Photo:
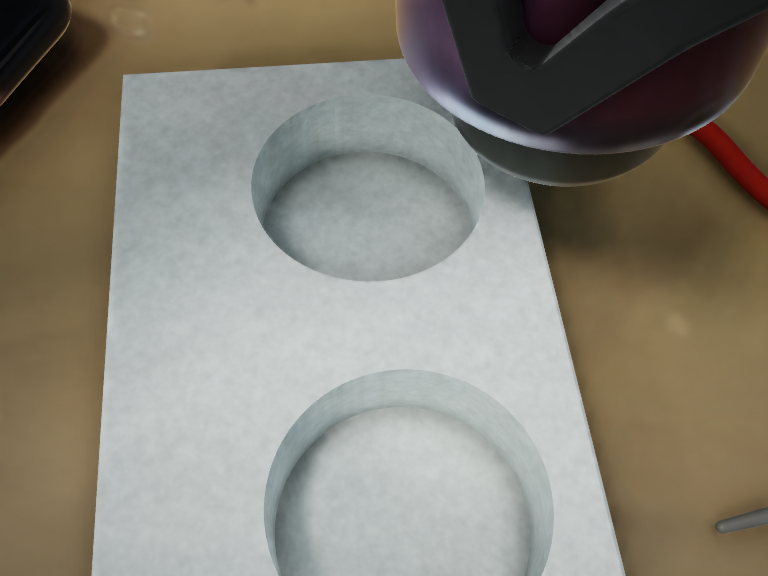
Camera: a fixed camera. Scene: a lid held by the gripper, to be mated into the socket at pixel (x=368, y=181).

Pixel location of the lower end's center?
(557, 108)

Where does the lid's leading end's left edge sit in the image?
(453, 96)

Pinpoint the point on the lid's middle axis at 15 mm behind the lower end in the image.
(569, 56)

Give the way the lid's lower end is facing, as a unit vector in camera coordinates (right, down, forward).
[0.03, 0.52, 0.86]

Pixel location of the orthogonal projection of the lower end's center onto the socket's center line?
(370, 127)

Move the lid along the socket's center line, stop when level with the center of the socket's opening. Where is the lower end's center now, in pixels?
(539, 163)

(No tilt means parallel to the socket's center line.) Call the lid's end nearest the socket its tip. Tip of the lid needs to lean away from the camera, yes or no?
Yes

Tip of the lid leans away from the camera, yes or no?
No

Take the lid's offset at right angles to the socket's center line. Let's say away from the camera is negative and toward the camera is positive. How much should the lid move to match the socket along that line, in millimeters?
+14.2 mm

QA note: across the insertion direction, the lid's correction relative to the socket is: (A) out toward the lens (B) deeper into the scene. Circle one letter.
A

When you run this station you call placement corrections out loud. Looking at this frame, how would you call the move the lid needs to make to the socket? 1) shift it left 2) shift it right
1

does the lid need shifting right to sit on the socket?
no

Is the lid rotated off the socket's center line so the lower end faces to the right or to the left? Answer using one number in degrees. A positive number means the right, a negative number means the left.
4.1

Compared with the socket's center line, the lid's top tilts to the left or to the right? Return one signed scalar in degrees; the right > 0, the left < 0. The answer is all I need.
-4.1
